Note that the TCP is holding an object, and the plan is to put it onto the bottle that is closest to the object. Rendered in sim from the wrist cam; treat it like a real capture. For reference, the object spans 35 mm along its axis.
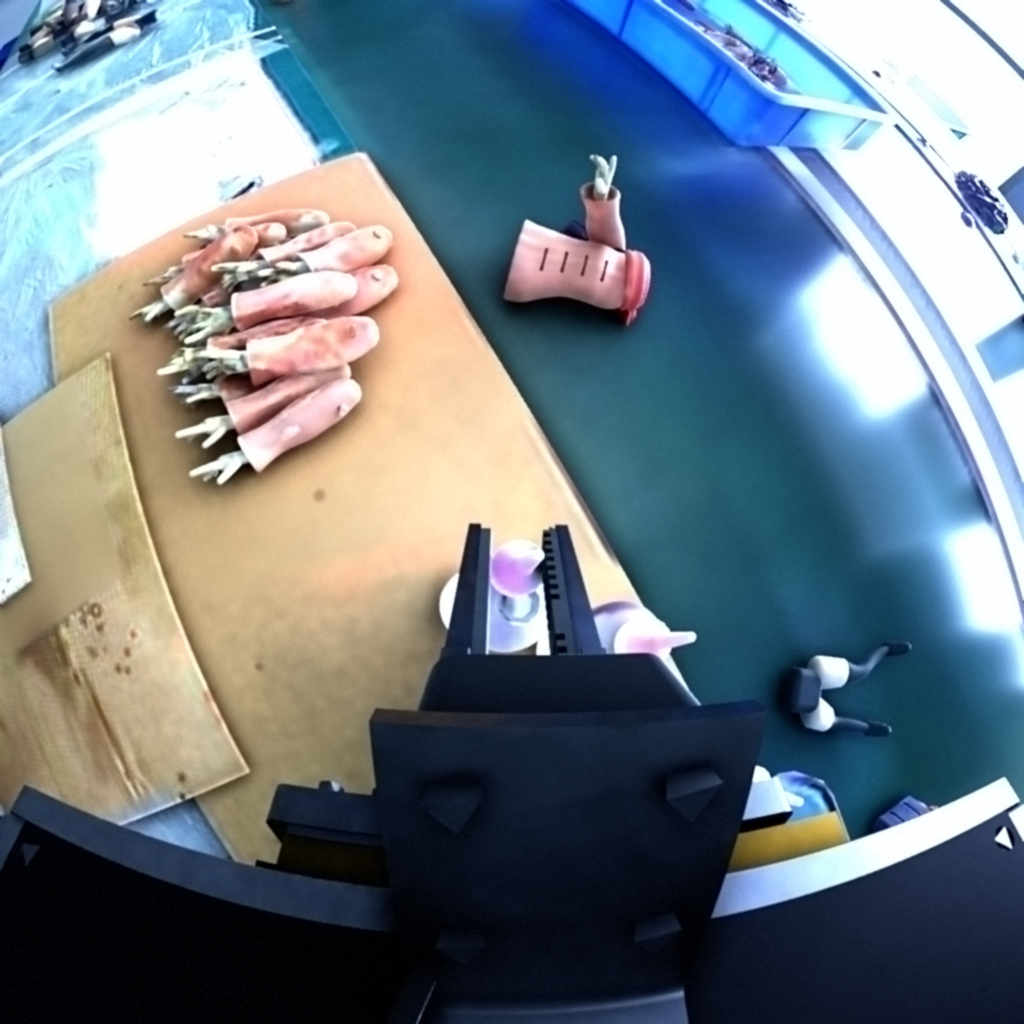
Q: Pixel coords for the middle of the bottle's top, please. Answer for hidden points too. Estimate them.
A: (520, 602)

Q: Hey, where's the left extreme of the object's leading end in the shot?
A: (487, 570)

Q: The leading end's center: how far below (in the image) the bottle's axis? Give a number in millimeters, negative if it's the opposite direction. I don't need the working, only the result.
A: -10.0

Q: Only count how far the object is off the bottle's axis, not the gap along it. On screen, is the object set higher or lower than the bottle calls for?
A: higher

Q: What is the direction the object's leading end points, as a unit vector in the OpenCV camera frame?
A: [-0.16, 0.23, 0.96]

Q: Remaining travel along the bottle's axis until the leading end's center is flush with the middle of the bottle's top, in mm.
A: Hard to tell when looking along the axis: about 0 to 9 mm. A side view would settle it.

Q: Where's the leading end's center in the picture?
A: (514, 570)

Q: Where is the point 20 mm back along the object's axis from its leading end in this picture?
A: (525, 562)

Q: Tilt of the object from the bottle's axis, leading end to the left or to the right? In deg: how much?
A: 1° right

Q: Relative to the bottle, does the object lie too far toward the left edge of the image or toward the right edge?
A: It lies too far toward the left edge.

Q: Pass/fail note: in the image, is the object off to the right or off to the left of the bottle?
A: Off to the left

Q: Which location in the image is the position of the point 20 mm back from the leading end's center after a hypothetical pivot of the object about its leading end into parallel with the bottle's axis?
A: (526, 563)

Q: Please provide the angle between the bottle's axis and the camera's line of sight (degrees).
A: 11

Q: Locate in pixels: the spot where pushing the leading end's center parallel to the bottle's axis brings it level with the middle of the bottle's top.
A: (514, 570)
